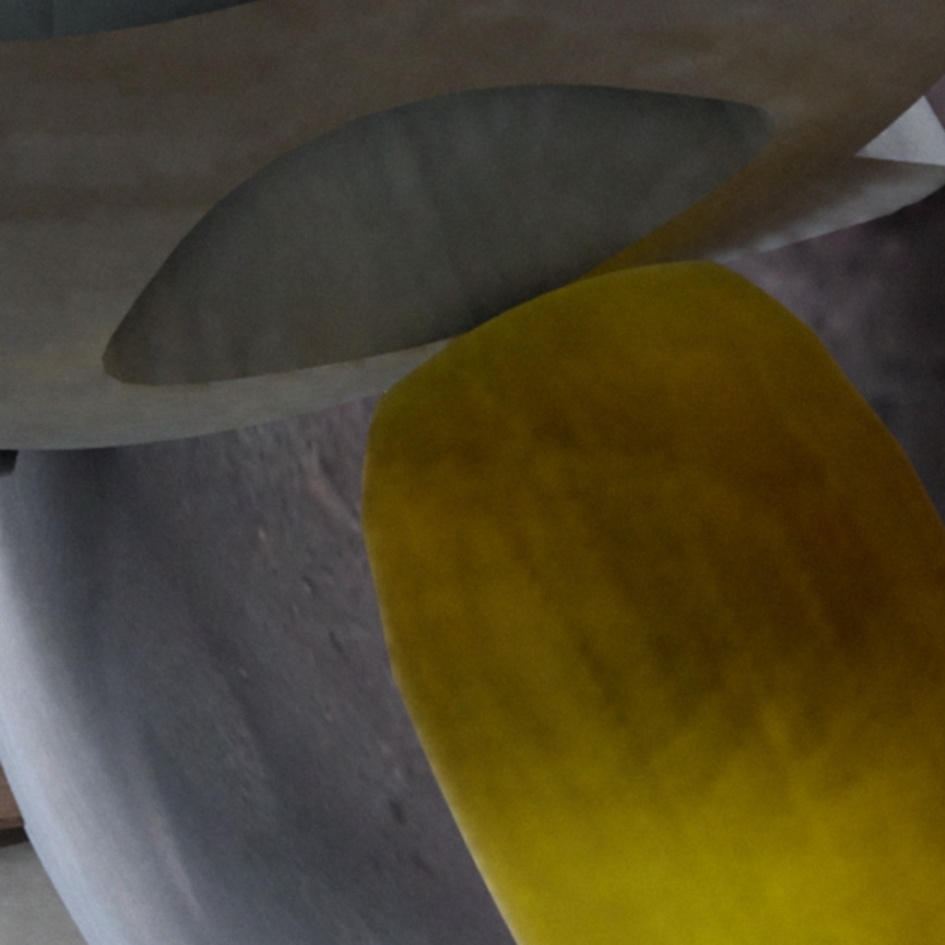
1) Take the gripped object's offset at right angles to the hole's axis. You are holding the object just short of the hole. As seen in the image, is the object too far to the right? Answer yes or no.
Yes
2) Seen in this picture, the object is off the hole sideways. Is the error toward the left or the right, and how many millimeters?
Toward the right, 4.1 mm
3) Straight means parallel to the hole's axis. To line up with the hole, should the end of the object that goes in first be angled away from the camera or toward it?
toward
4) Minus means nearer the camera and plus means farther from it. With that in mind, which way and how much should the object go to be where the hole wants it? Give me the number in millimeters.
-15.3 mm
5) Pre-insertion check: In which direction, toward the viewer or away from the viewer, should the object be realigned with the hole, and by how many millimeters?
Toward the viewer, 15.3 mm
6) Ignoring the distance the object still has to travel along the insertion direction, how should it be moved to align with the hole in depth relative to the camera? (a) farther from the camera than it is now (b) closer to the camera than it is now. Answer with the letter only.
b
